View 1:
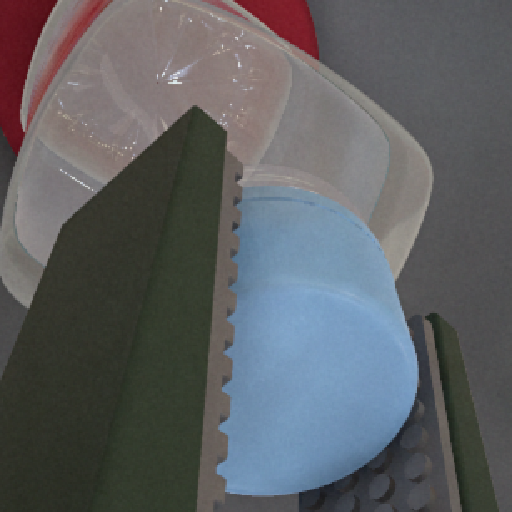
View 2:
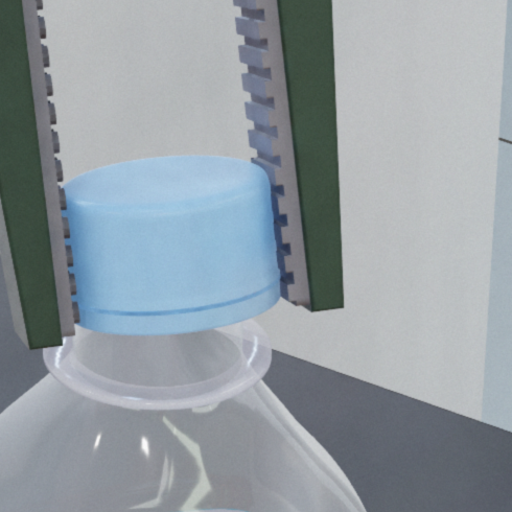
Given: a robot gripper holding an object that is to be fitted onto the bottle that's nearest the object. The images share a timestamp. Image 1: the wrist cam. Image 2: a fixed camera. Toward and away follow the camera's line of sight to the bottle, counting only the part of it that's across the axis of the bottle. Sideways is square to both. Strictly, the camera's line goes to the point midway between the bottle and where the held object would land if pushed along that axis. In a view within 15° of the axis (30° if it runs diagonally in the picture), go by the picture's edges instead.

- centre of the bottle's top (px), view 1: (258, 293)
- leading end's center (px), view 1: (263, 298)
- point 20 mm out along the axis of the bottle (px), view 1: (291, 362)
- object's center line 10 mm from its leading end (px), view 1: (271, 349)
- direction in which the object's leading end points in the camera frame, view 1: [-0.15, -0.61, 0.78]
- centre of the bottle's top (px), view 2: (157, 345)
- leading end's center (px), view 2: (174, 304)
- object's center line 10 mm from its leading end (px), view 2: (168, 238)
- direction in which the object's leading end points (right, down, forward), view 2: [0.07, 0.96, 0.28]
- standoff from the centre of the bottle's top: 7 mm
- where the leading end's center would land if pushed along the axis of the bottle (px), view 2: (173, 348)
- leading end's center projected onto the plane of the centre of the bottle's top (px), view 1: (252, 276)
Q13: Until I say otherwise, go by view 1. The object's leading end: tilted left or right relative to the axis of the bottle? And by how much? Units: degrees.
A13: right, 10°
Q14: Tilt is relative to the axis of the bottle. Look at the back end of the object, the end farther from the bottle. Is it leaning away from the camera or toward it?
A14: Away
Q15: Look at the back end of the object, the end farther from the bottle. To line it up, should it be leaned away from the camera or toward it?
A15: Toward it
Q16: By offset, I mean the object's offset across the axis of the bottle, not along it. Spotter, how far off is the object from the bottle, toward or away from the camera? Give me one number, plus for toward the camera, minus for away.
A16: +2 mm
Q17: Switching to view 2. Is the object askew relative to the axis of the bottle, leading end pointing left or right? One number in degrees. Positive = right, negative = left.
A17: 6
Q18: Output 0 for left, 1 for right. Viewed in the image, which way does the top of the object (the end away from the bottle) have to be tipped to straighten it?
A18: 1
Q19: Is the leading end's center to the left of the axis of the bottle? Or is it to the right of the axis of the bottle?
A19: right
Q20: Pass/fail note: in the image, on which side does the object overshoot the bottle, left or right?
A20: Right
